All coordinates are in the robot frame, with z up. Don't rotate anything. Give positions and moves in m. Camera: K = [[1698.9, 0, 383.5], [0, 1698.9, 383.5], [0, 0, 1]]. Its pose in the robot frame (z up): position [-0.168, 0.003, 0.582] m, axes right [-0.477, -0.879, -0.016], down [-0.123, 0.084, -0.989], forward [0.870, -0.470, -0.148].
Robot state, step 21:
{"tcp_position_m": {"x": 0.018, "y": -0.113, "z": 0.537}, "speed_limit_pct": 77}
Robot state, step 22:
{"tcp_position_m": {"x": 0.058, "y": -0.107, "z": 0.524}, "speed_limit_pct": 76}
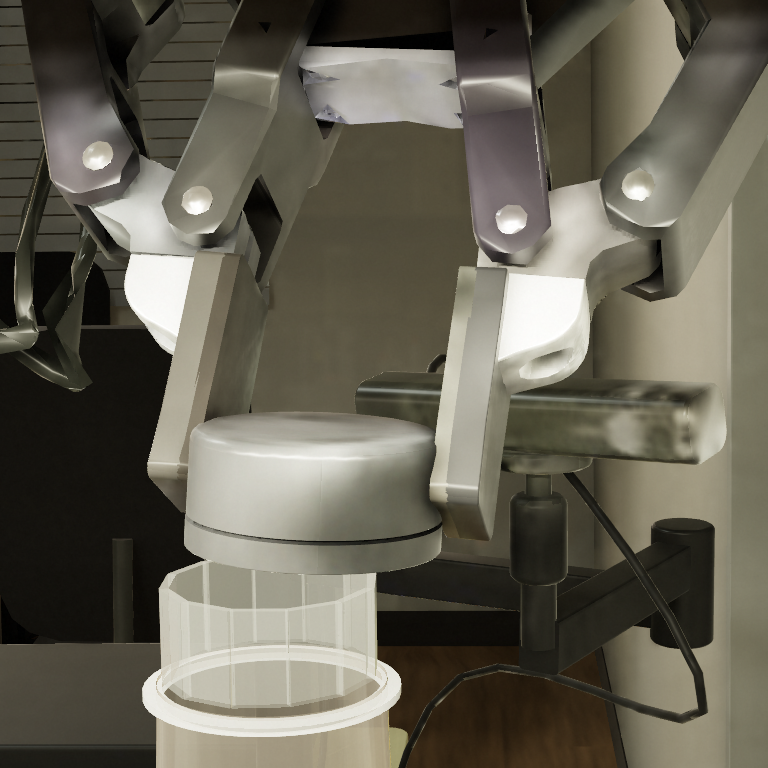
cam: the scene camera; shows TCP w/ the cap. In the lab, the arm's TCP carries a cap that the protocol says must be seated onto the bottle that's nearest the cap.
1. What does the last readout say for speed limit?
76%
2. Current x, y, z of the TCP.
{"x": 0.058, "y": -0.107, "z": 0.524}
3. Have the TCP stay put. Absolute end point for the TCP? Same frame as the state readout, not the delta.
{"x": 0.058, "y": -0.107, "z": 0.524}
